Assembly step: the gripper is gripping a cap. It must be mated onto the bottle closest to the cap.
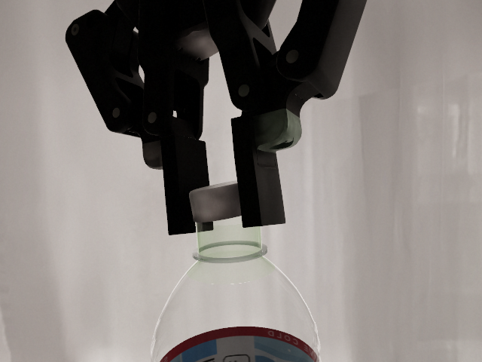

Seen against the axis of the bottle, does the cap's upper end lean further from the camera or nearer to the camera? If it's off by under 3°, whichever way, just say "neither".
neither
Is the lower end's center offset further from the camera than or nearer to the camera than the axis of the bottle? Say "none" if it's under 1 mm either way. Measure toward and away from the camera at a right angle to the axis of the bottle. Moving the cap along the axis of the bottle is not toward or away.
Further
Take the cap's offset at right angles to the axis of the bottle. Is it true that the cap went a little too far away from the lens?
Yes
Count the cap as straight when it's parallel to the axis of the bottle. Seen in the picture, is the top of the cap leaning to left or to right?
left
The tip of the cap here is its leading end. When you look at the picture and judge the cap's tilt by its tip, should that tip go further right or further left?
The tip should go further left.
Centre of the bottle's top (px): [229, 248]
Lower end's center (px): [228, 213]
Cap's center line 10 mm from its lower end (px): [223, 187]
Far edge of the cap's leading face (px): [228, 209]
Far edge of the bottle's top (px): [229, 239]
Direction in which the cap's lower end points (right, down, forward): [0.19, 0.98, 0.05]
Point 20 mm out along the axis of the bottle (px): [226, 194]
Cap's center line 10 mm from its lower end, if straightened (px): [227, 187]
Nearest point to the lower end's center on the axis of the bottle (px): [227, 215]
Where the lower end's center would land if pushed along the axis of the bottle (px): [230, 245]
